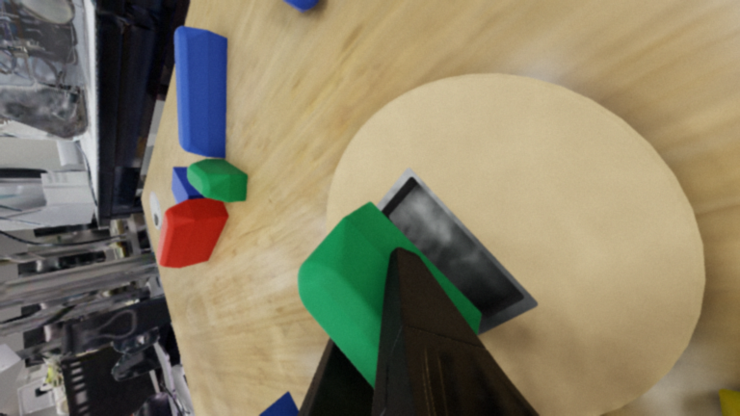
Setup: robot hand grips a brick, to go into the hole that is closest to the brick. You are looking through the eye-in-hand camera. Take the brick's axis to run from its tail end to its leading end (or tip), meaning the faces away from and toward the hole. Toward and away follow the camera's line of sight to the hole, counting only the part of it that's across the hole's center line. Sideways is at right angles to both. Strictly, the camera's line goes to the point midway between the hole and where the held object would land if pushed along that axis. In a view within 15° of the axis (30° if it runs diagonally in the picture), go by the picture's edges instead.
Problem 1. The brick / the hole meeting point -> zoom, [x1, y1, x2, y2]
[250, 56, 610, 416]
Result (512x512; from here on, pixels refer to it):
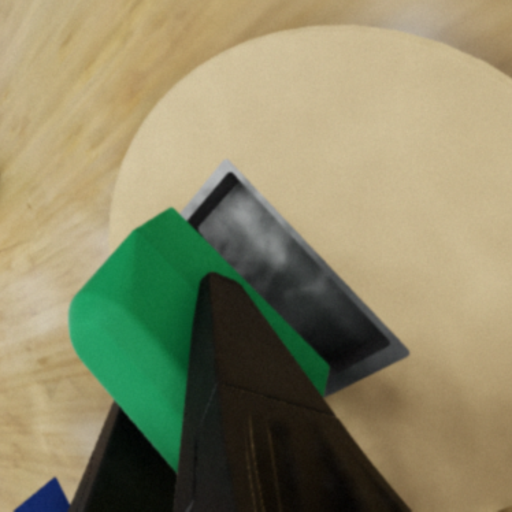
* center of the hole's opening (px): [263, 279]
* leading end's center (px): [216, 307]
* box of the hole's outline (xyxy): [175, 170, 392, 393]
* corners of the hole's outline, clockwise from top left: [230, 170], [392, 343], [298, 393], [175, 234]
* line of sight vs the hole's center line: 28 deg
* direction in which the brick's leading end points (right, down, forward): [0.52, -0.35, 0.78]
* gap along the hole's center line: 0.011 m
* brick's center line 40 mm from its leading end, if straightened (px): [126, 366]
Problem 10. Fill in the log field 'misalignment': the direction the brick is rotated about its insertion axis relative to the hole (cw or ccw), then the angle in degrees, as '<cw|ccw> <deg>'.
cw 2
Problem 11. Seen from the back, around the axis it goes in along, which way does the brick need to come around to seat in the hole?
Counterclockwise
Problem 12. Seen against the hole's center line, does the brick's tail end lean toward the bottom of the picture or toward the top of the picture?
down
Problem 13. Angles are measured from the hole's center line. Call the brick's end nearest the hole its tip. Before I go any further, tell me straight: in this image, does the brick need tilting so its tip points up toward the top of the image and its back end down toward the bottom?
No
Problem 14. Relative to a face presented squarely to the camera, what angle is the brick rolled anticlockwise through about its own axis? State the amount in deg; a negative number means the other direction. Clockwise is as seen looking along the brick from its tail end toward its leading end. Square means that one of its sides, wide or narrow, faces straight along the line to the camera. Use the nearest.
-11
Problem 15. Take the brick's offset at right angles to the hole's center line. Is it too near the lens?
No
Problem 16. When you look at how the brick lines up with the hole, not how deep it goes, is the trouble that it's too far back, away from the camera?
Yes
